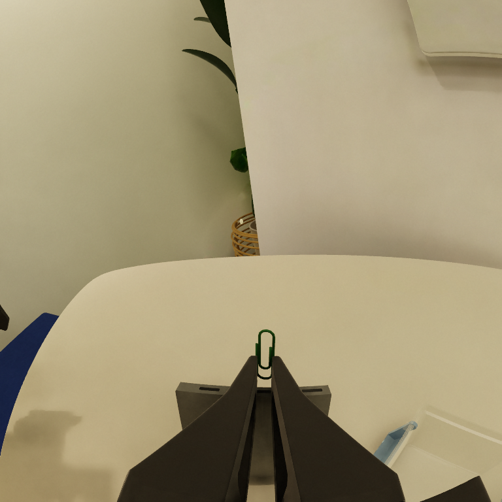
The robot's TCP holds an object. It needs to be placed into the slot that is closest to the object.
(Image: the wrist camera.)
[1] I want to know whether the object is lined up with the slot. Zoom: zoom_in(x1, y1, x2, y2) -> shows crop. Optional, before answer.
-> zoom_in(220, 320, 320, 420)
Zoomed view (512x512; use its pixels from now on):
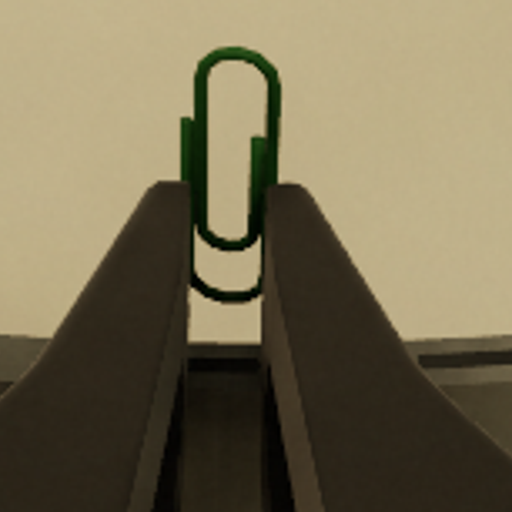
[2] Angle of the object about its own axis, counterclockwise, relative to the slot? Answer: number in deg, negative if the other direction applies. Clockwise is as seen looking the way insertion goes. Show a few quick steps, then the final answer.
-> Across its leading end, its midline runs from (194, 297) to (258, 306)
Matched to the slot, that would run from (193, 301) to (259, 302)
So it's rolled about 11° clockwise
Answer: -11
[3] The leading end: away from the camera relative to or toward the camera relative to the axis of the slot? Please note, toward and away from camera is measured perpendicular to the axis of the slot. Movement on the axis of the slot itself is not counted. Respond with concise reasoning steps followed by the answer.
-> Leading end at (226, 302), slot at (206, 365)
Gap along the axis ≈ 2.4 mm
Pushed straight in, it lands at (225, 323)
Its miss has a component of 41.4 px away from the camera
Scale that way ≈ 6.3 px/mm
Offset = 41.4 / 6.3 = 6.6 mm
Answer: away
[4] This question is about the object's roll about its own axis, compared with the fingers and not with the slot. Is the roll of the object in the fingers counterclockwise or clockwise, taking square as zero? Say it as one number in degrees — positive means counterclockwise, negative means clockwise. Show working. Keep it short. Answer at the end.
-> Across its leading end, its midline runs from (194, 297) to (258, 306)
Square in the fingers, that would run from (193, 301) to (259, 302)
So it's rolled about 11° clockwise
Answer: -11
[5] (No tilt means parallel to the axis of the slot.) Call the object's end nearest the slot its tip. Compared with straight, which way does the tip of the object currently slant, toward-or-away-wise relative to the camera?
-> Away from the camera
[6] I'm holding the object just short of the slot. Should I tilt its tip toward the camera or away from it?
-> Toward the camera.
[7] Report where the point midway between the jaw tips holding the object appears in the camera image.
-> (227, 234)
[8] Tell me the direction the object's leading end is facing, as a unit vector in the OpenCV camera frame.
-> [0.02, 0.94, 0.33]
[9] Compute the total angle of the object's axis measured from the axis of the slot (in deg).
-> 15°
